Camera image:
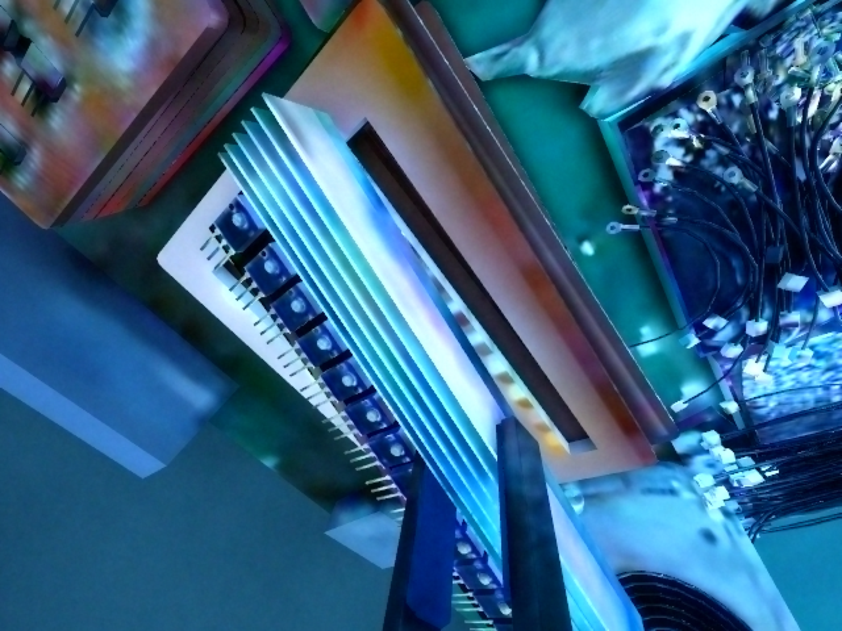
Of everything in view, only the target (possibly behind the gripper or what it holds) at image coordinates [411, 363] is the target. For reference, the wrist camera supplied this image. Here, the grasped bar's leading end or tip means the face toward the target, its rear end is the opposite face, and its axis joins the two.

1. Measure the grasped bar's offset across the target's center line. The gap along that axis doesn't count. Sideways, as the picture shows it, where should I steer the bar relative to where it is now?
Further left

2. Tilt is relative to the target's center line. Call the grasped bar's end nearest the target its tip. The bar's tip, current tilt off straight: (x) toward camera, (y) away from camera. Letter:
y

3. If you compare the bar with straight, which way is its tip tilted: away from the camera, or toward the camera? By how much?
Away from the camera, 9.4 degrees

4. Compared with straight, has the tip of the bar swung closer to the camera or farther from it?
farther

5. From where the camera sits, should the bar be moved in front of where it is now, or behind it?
behind

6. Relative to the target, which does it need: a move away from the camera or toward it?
away

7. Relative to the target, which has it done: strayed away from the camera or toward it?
toward

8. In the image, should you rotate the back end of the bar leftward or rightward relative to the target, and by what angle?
Rightward, 10.7°

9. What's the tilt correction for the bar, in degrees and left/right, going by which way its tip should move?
10.7° left

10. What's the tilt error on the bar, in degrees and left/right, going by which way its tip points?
10.7° right
